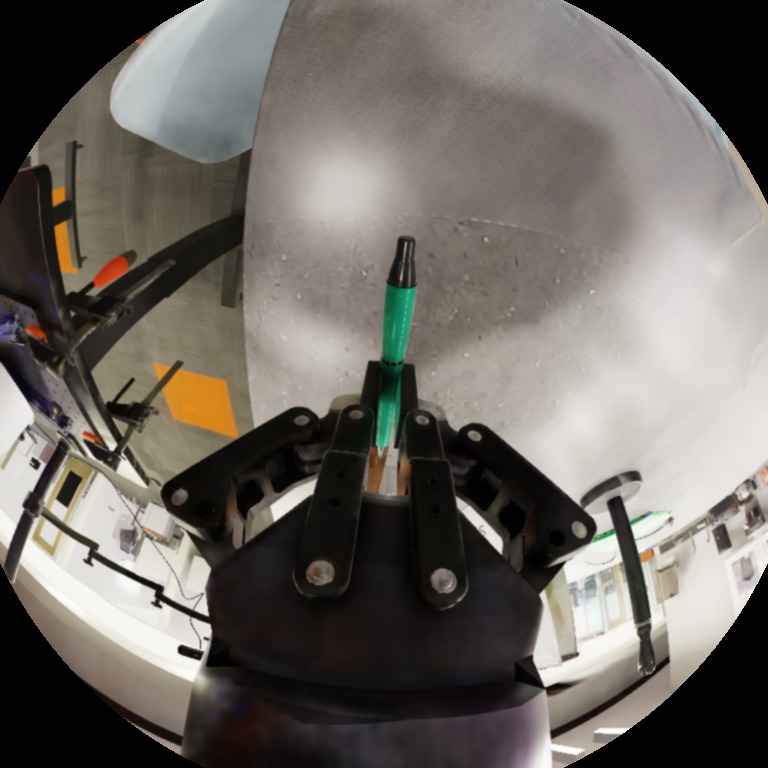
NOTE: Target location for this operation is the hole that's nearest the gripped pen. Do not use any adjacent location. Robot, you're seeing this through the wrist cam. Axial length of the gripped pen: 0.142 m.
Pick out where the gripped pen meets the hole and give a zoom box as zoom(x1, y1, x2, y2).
zoom(320, 380, 420, 480)
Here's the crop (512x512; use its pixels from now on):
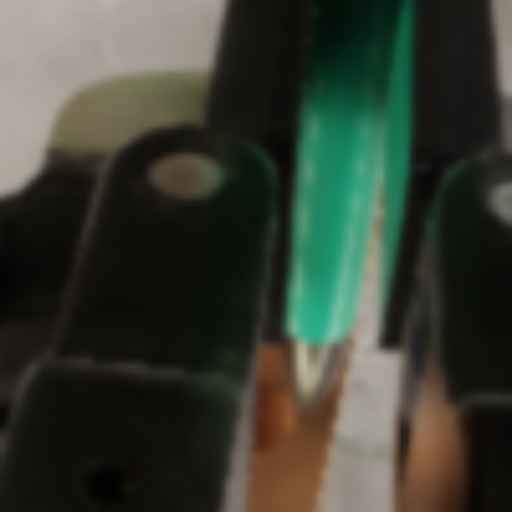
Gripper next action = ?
Shift the gripped pen 6 mm left and 3 mm towards the camera. Then slide it straight in.
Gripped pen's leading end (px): [305, 403]
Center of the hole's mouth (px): [252, 415]
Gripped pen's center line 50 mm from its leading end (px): [336, 160]
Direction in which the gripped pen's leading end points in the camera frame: [-0.08, 0.71, 0.70]
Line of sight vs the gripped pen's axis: 31°
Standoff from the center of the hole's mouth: 0 mm
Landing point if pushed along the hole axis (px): [304, 404]
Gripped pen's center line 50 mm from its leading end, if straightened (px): [352, 151]
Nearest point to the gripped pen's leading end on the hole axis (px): [252, 414]
